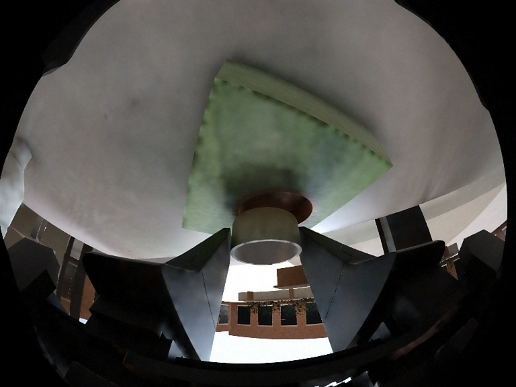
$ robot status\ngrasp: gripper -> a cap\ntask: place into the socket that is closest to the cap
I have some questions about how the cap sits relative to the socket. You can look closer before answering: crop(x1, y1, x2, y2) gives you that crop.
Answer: crop(210, 110, 380, 280)
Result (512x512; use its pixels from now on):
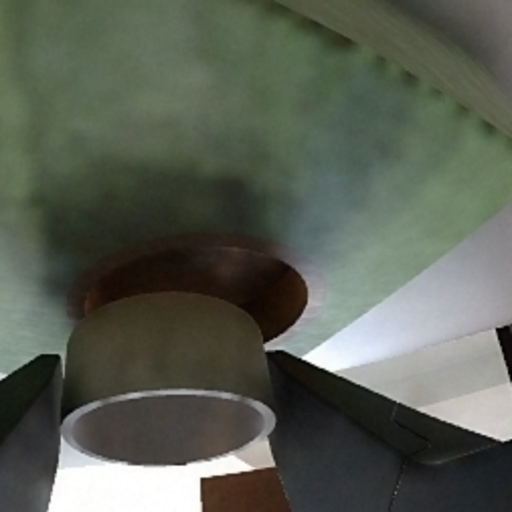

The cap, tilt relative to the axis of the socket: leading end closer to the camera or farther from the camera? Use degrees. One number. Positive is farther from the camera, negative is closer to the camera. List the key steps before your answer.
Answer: Leading end at (165, 342)
10 mm back along its center line: (166, 388)
If it were straight, that would be at (166, 389)
The difference has a component of 1.1 px closer to the camera
At about 1.95 px/mm, that's 1.1 / 1.95 = 0.6 mm
Its tail end leans asin(0.6 / 10) = 3° that way, so its leading end points farther from the camera
Final answer: 3

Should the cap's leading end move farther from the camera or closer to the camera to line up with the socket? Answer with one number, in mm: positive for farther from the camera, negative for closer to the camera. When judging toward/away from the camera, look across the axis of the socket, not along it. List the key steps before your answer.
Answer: Leading end at (165, 342), socket at (197, 313)
Gap along the axis ≈ 1.1 mm
Pushed straight in, it lands at (164, 337)
Its miss has a component of 21.8 px farther from the camera
Scale that way ≈ 2.46 px/mm
Offset = 21.8 / 2.46 = 8.9 mm
Final answer: -8.9

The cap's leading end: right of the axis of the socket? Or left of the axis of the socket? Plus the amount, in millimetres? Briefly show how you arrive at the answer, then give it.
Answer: Leading end at (165, 342), socket at (197, 313)
Gap along the axis ≈ 1.1 mm
Pushed straight in, it lands at (164, 337)
Its miss has a component of 33.4 px left
Scale that way ≈ 5.28 px/mm
Offset = 33.4 / 5.28 = 6.3 mm
Final answer: left, 6.3 mm
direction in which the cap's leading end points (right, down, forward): [-0.01, -0.78, 0.63]
